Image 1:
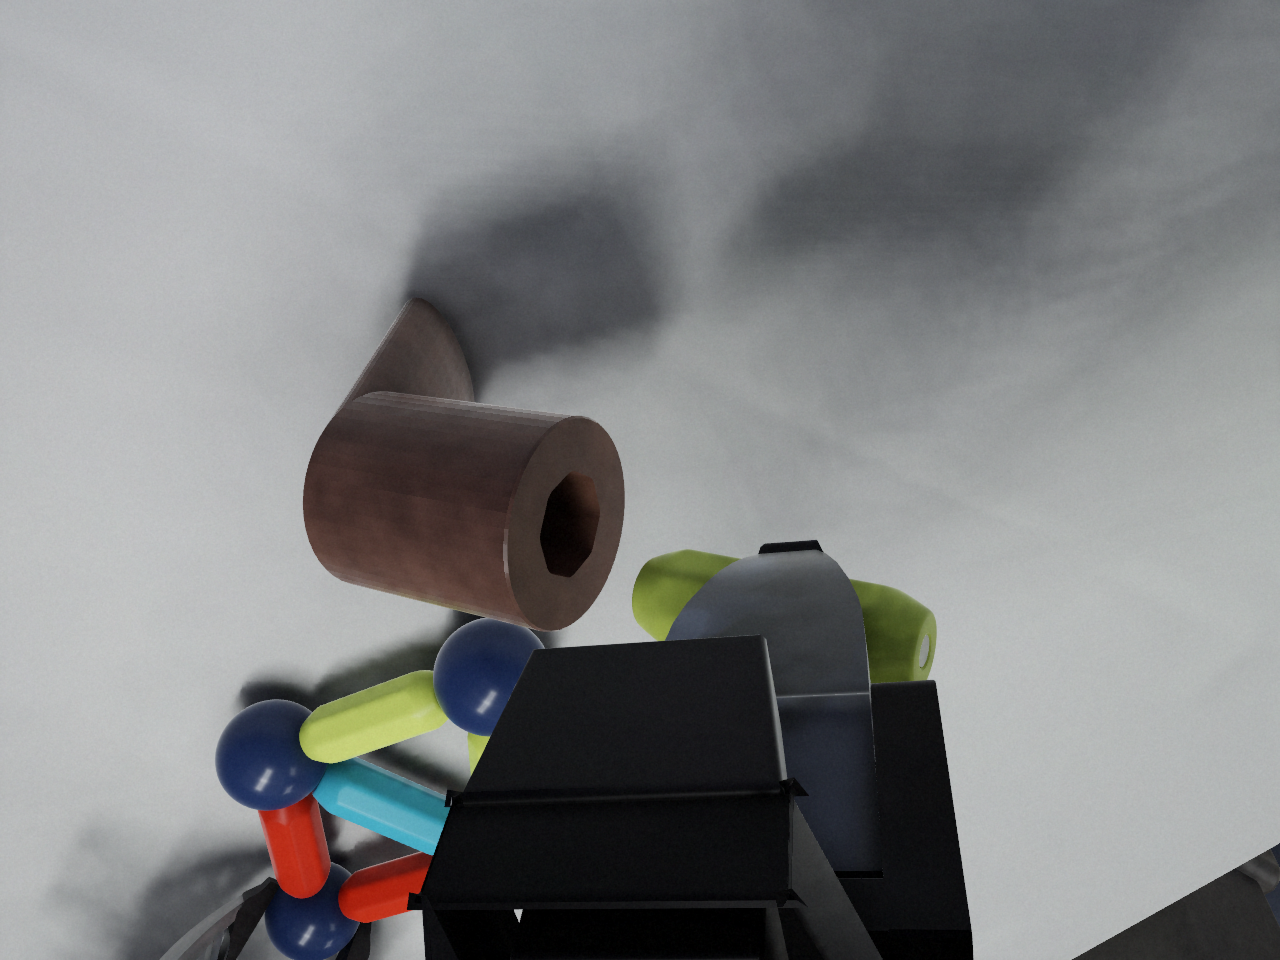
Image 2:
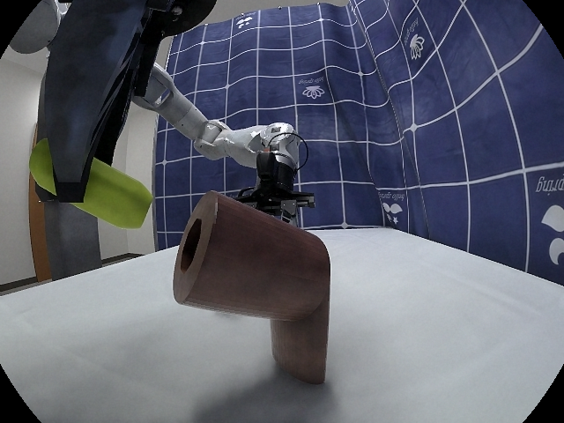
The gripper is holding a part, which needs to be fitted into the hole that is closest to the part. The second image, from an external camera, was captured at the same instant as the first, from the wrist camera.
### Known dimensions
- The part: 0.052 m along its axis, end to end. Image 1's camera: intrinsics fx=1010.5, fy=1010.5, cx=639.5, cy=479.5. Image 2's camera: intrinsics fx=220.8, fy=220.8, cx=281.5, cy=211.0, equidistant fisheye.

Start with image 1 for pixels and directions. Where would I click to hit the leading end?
(649, 591)

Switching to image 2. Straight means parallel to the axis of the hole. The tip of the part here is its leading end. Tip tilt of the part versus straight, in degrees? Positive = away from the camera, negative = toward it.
+2.8°

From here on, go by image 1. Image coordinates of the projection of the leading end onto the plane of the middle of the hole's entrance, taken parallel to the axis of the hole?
(566, 574)

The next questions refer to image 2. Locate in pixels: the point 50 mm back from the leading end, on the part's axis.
(41, 157)

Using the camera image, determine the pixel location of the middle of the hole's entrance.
(190, 245)

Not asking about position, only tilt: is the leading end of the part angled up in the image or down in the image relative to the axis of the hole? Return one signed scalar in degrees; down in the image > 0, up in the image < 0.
2.7

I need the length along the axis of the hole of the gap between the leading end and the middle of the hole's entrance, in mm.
18.6 mm

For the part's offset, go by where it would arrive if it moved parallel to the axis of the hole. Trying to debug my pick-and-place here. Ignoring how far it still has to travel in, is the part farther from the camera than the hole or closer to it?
Farther

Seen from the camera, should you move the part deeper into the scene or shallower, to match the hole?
Shallower

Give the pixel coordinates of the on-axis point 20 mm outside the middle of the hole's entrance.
(137, 226)

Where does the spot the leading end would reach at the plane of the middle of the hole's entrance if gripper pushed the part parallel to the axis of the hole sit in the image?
(190, 229)

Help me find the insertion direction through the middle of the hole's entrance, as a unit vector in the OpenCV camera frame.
[0.77, 0.36, 0.53]

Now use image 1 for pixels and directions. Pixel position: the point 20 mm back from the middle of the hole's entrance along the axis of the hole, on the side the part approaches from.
(662, 541)

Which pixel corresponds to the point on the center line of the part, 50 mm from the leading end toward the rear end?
(912, 648)

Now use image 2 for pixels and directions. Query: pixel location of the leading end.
(146, 212)

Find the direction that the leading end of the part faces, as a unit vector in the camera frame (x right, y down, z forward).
[0.73, 0.40, 0.56]

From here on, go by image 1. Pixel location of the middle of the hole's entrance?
(571, 524)

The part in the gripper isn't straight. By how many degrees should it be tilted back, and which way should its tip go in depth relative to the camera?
3.9°, tip toward the camera

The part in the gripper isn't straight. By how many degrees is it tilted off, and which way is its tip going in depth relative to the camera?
3.9°, tip away from the camera
